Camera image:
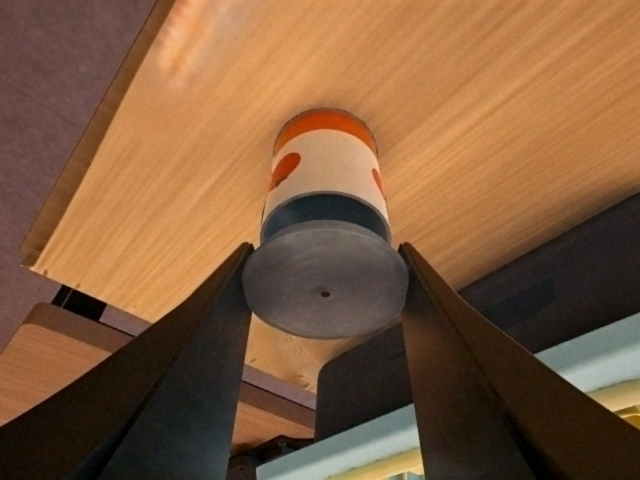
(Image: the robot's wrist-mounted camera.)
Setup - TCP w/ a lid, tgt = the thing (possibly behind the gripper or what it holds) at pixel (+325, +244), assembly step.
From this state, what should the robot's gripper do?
Move the lid 7.5 mm away from the viewer. Then push it straight in.
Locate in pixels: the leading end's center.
[325, 274]
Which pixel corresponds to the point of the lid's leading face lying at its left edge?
[253, 273]
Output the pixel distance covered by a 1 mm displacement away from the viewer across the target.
2.1
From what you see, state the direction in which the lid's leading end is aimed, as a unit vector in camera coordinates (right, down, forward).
[0.02, -0.68, 0.73]
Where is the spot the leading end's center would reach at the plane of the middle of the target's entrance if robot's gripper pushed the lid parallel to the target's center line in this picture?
[325, 227]
